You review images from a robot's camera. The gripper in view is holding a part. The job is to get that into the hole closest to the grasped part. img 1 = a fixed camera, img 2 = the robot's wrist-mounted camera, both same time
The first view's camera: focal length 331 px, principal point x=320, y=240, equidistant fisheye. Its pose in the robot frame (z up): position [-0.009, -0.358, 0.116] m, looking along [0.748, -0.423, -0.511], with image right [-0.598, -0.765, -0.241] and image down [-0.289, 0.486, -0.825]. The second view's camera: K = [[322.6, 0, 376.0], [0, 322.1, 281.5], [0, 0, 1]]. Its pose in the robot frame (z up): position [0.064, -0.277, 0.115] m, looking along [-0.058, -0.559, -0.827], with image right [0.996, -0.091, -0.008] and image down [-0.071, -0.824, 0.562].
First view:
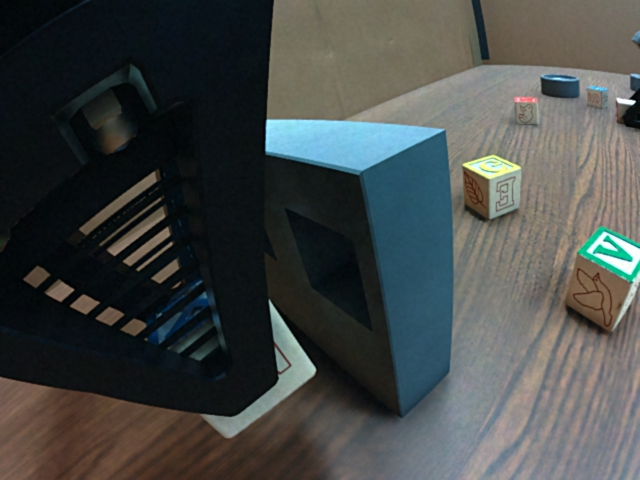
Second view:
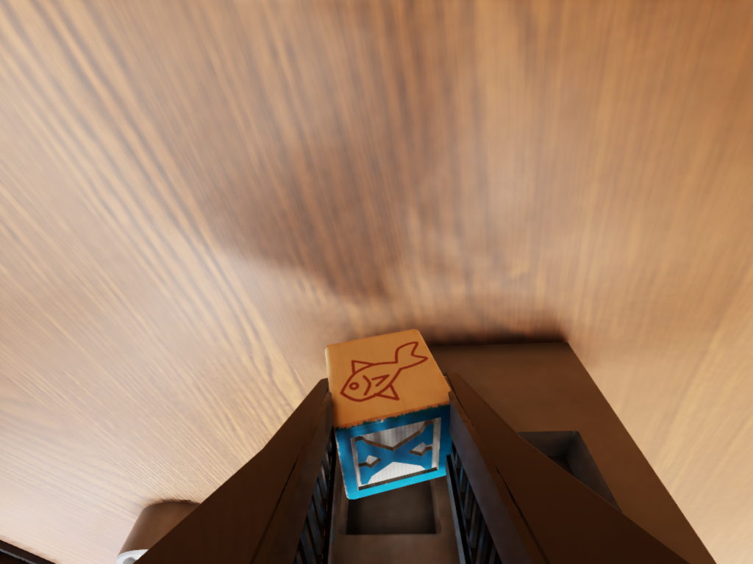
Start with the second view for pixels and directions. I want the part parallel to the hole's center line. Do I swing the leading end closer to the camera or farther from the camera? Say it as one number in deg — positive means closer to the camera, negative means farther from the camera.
-4.9

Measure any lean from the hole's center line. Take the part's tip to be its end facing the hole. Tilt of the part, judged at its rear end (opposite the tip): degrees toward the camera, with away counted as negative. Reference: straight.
-4.9°

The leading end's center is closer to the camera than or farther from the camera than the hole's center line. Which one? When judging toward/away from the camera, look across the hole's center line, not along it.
farther

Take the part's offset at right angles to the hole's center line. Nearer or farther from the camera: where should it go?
nearer

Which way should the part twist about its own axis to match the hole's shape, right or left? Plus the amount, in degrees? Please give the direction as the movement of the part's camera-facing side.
left, 13.0°

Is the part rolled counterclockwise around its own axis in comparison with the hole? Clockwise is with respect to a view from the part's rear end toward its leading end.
yes

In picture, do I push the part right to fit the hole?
No

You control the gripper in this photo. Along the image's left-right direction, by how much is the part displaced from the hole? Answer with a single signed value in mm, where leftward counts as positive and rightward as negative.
-1 mm
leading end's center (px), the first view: x=269, y=312
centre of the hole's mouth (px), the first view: x=327, y=268
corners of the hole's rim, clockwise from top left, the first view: x=284, y=206, x=352, y=239, x=373, y=332, x=311, y=287
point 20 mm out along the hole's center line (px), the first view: x=268, y=306
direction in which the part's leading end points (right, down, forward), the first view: [0.76, -0.54, 0.35]
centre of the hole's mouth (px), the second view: x=388, y=478
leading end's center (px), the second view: x=388, y=439
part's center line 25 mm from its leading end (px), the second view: x=384, y=382
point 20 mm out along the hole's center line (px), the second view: x=386, y=447
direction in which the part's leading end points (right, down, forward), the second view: [0.06, 0.87, 0.49]
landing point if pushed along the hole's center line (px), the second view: x=390, y=471
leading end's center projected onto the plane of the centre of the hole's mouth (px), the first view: x=327, y=273

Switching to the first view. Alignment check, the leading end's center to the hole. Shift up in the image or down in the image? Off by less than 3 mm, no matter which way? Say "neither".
neither

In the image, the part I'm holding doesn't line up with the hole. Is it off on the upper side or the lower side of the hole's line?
lower
